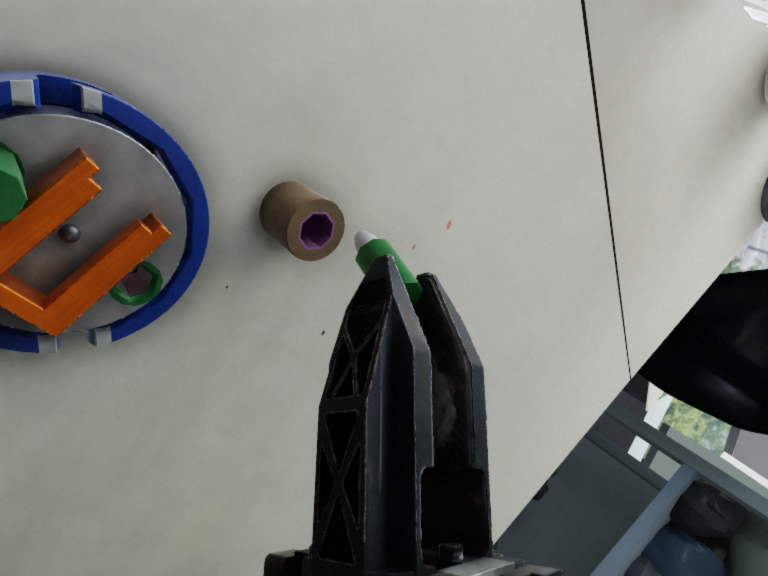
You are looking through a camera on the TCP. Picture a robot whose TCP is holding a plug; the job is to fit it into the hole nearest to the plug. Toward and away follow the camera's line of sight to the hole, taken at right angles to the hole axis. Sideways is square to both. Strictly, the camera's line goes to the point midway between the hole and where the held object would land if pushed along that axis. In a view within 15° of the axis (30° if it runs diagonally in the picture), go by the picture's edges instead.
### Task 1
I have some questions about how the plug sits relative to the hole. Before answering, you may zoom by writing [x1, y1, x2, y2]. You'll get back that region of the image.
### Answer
[240, 160, 400, 320]
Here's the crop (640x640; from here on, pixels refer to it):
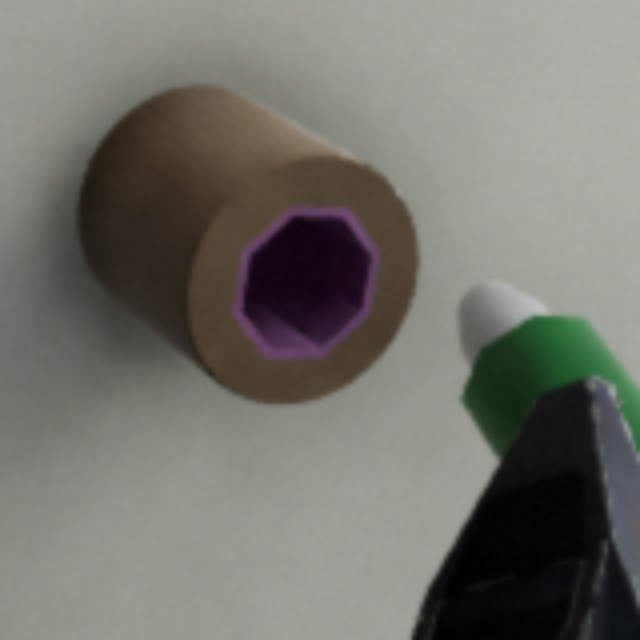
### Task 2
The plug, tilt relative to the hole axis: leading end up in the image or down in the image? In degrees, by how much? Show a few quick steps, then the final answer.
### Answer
Leading end at (483, 304)
10 mm back along its center line: (538, 382)
If it were straight, that would be at (559, 351)
The difference has a component of 38.1 px down in the image
At about 13.61 px/mm, that's 38.1 / 13.61 = 2.8 mm
Its back end leans asin(2.8 / 10) = 16° that way, so its leading end points up in the image
Final answer: up, 16 degrees
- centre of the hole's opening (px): (307, 283)
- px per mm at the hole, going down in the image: 11.8
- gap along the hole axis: 20.8 mm
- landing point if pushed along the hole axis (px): (347, 219)
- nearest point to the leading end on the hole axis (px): (439, 374)
